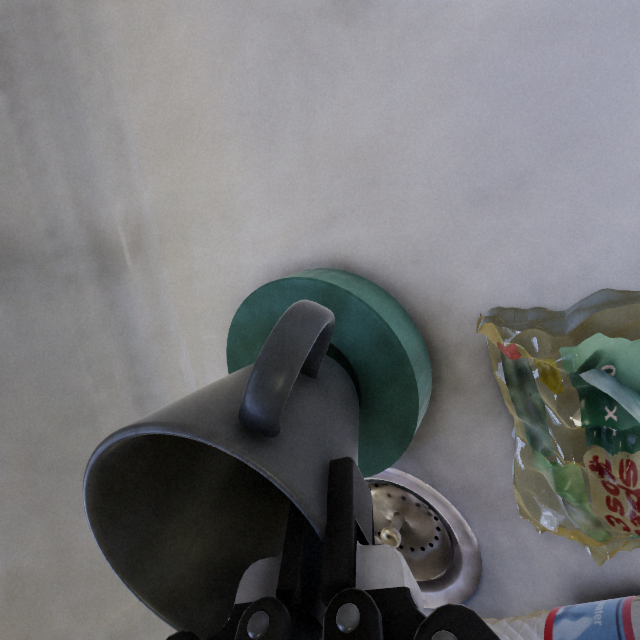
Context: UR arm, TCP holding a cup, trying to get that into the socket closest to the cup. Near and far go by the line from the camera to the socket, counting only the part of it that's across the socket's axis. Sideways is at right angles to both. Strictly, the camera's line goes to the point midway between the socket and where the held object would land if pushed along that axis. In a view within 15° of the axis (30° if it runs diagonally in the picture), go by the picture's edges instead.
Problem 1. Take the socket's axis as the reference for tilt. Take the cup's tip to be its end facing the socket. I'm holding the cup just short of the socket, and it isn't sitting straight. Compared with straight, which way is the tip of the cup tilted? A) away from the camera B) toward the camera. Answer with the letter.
A
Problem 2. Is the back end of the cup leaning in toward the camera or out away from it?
toward
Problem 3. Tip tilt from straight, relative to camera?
7.4° away from the camera.
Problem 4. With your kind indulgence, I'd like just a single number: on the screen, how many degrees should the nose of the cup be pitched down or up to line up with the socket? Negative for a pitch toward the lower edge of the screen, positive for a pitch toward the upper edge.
-8.3°
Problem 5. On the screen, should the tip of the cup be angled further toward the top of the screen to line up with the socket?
No
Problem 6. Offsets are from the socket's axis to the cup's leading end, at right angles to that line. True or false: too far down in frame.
True
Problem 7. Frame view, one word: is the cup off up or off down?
down
